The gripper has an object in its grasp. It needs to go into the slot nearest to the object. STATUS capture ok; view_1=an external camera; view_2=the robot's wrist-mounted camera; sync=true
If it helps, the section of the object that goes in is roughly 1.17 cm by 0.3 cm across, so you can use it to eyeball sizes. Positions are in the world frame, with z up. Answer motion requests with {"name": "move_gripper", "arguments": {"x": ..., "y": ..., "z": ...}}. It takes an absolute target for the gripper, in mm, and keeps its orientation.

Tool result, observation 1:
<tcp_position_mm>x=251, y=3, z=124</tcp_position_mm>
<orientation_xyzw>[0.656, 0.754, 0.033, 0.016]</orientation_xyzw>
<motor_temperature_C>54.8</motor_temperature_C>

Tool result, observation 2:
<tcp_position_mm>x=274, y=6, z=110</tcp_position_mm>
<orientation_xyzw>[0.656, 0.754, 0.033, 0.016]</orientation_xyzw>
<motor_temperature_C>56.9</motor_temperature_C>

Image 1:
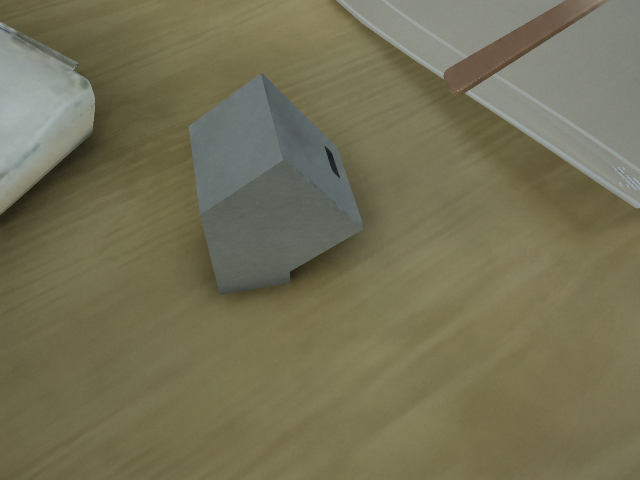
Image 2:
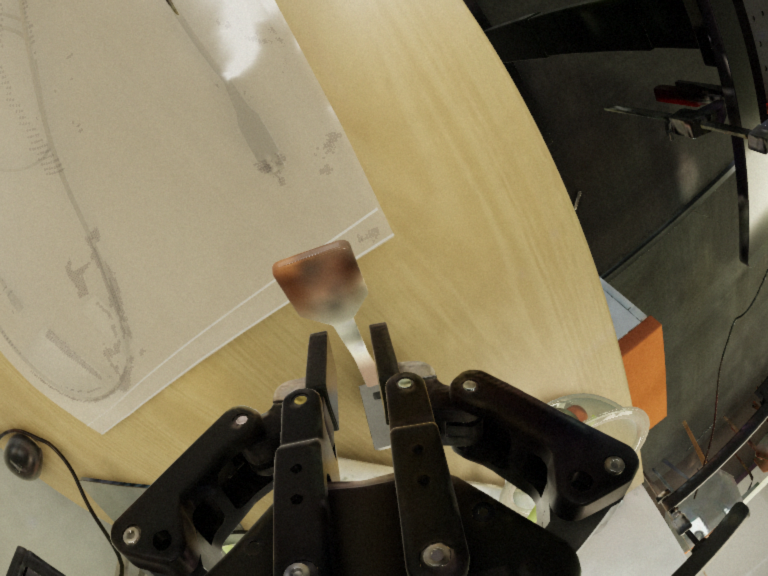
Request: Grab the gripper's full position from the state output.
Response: x=274, y=6, z=110
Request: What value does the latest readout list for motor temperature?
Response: 56.9 C
